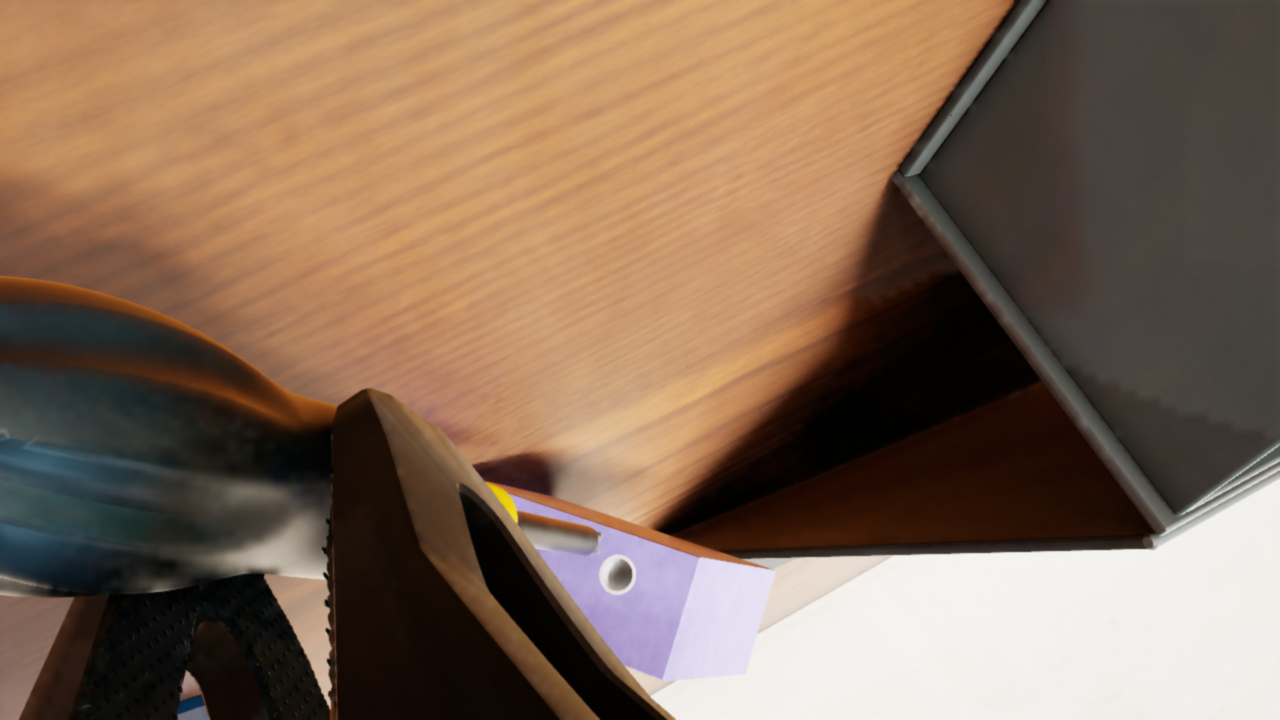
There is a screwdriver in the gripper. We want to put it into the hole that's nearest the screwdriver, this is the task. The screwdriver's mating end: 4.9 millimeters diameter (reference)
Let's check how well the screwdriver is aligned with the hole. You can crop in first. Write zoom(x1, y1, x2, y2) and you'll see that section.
zoom(450, 390, 740, 680)
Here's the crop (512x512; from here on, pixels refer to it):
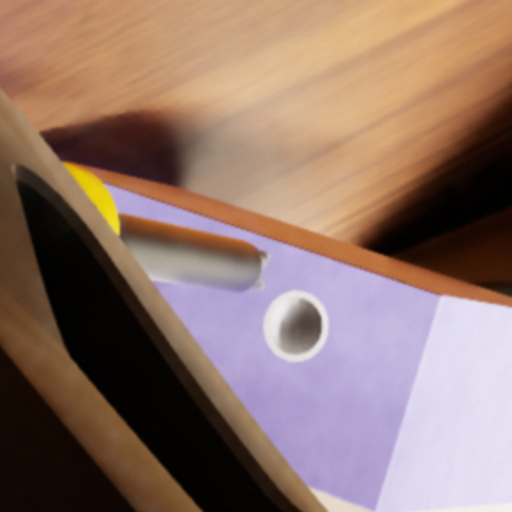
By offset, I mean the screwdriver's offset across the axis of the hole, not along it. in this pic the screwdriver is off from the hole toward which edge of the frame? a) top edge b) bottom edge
a
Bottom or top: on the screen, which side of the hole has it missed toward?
top
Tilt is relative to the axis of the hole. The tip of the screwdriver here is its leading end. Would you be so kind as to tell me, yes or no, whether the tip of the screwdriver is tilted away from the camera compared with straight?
Yes
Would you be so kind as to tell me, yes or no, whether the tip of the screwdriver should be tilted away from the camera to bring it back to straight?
No
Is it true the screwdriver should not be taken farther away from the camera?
No
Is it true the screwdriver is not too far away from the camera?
Yes
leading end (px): (257, 269)
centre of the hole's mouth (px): (295, 326)
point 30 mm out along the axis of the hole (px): (169, 311)
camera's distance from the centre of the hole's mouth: 23.5 cm
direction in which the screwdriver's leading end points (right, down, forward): [0.29, 0.20, 0.94]
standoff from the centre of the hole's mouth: 20.7 mm
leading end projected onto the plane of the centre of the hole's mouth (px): (337, 283)
